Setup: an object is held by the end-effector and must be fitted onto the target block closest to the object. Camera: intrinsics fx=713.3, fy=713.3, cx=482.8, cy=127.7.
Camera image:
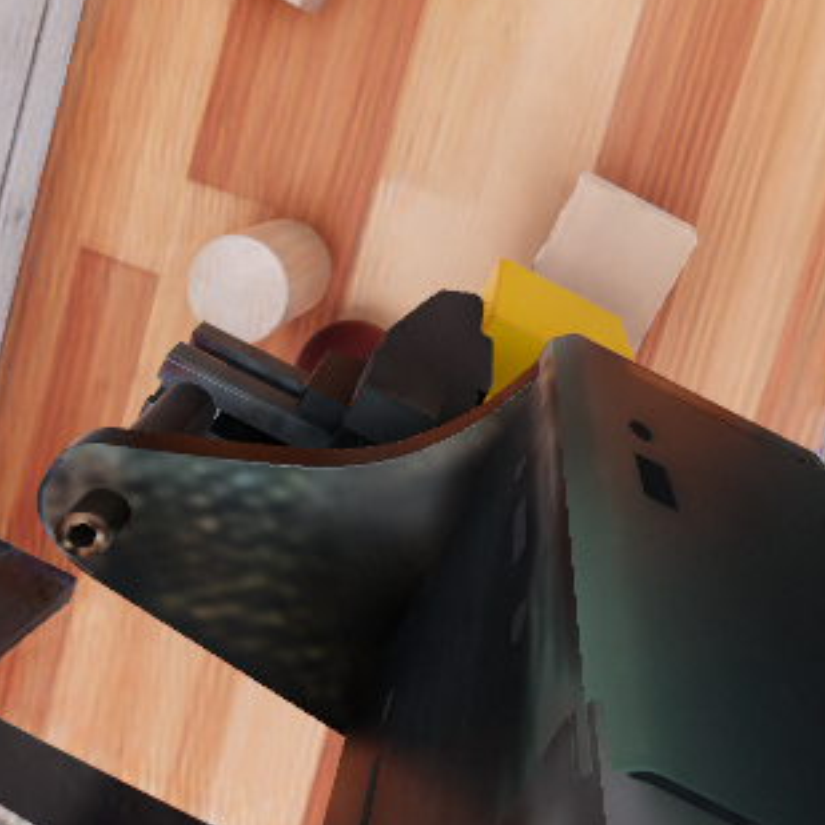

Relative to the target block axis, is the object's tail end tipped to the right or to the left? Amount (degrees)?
Right, 8 degrees

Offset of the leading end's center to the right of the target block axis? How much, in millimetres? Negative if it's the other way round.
-8.8

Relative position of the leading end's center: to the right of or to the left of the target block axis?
Left

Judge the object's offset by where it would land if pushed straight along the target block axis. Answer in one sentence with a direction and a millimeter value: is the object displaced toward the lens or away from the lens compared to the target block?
It is displaced 2.8 mm away from the lens.

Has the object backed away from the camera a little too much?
Yes

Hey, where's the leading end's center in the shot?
(527, 345)

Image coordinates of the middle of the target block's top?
(576, 323)

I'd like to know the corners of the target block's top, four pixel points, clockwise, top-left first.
(581, 174), (700, 237), (570, 471), (458, 404)

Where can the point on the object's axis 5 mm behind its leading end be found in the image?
(527, 357)

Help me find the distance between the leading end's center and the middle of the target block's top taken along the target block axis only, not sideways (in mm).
15.4 mm

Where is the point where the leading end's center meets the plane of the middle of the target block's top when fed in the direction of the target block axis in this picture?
(535, 324)
